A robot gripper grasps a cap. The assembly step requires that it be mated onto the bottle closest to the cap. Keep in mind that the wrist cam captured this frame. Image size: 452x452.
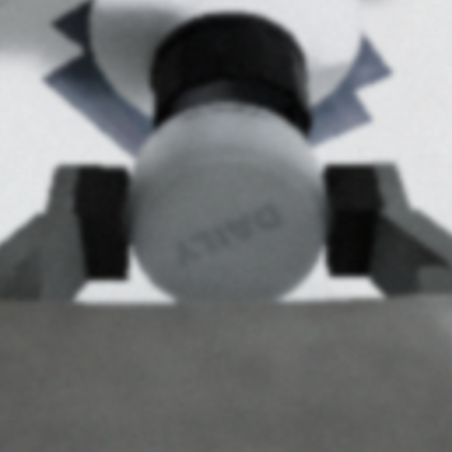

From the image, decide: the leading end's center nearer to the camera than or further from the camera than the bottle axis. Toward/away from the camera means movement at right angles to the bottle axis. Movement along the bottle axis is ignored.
Further

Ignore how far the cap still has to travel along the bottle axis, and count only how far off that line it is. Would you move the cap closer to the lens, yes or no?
Yes

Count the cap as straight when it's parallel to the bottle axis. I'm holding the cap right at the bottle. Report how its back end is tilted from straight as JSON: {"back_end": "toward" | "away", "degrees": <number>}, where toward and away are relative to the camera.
{"back_end": "toward", "degrees": 23}

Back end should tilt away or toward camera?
away

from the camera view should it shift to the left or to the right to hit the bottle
to the right

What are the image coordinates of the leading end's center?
(226, 191)

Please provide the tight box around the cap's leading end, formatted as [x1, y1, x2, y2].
[130, 102, 321, 270]

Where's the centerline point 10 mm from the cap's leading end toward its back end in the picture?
(227, 215)

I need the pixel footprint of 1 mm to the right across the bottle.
4.7

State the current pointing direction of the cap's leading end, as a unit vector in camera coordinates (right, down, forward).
[-0.06, -0.42, 0.91]

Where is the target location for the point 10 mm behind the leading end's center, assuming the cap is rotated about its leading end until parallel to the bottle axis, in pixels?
(228, 230)

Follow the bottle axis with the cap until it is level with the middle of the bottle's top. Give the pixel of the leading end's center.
(224, 146)

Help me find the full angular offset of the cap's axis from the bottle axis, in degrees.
23
